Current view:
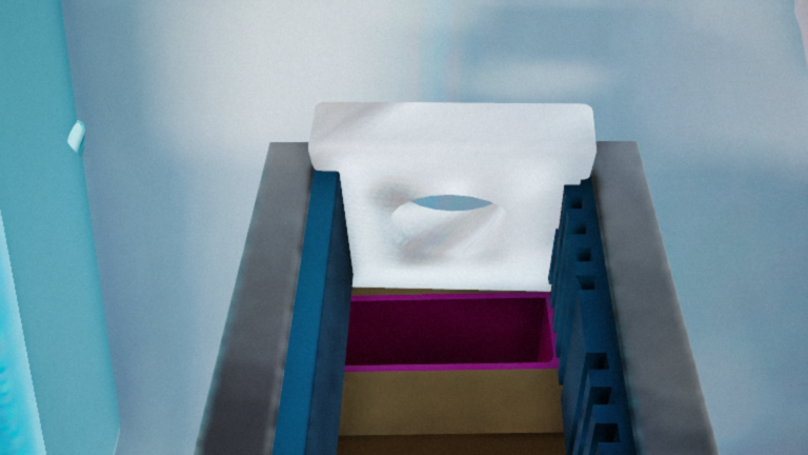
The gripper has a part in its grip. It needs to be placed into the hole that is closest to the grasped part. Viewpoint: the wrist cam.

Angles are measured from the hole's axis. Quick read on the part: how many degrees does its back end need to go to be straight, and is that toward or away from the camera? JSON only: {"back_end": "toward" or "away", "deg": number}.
{"back_end": "away", "deg": 6}
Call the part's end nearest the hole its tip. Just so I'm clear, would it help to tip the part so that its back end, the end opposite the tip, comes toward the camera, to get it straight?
No
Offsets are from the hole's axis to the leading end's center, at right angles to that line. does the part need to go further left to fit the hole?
yes
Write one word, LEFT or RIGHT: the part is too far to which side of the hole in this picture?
RIGHT
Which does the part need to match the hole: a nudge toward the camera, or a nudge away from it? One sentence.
It needs a nudge away from the camera.
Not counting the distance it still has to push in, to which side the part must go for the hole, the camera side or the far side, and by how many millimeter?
To the far side, 3.5 mm.
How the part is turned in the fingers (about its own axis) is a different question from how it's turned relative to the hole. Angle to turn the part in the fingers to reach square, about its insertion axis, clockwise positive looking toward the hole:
-2°
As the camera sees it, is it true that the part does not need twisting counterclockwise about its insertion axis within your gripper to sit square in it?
No
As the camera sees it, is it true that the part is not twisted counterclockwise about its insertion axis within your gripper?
Yes
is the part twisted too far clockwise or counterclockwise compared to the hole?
clockwise
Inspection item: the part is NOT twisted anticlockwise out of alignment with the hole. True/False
True
